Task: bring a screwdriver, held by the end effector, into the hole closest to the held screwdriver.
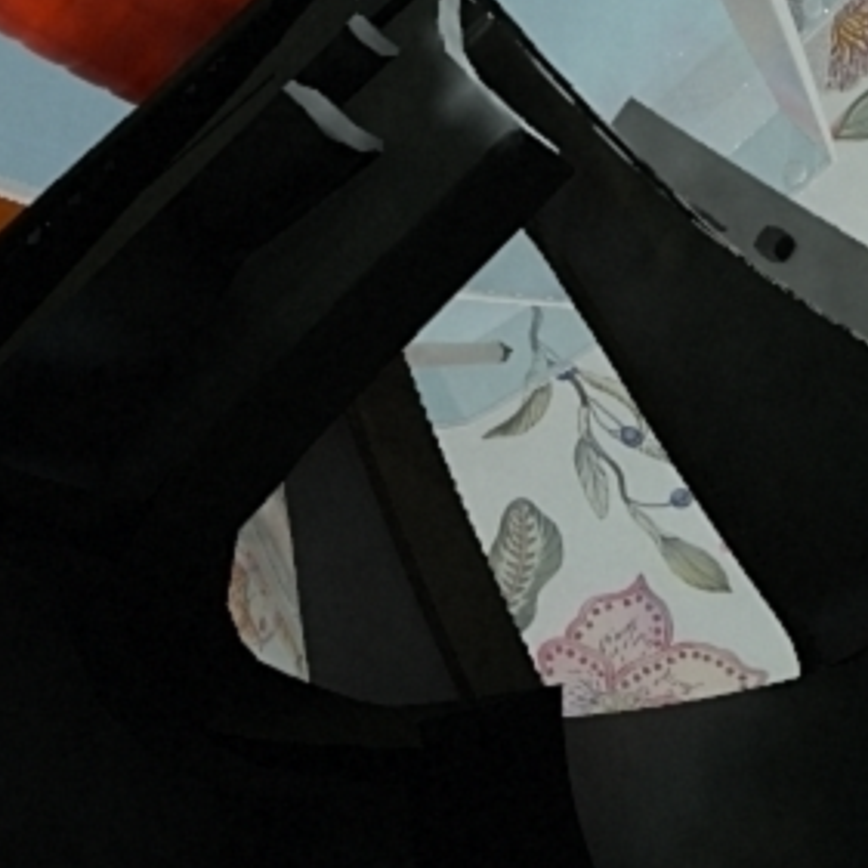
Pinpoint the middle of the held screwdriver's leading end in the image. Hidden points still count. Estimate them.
[718, 224]
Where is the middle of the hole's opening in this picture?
[774, 244]
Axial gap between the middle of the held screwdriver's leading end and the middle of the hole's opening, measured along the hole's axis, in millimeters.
Can't tell exactly from nearly end-on: probably 0 to 13 mm. A look from the side would settle it.
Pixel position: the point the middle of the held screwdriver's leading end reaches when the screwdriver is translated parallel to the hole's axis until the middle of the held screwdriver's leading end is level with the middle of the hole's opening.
[724, 226]
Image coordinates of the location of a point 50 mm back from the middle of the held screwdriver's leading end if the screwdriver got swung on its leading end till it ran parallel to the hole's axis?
[624, 186]
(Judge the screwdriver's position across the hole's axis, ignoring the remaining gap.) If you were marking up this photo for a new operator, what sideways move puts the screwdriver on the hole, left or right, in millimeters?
Right, 8 mm
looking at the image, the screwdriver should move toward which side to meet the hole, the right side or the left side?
the right side
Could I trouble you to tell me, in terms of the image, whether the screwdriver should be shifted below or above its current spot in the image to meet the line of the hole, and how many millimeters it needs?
Below, 5 mm
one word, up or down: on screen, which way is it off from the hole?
up
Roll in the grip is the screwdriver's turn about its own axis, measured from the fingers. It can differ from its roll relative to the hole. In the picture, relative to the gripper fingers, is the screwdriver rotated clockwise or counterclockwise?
It's rotated counterclockwise.
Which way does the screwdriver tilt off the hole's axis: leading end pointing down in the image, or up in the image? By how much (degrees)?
Down, 5 degrees
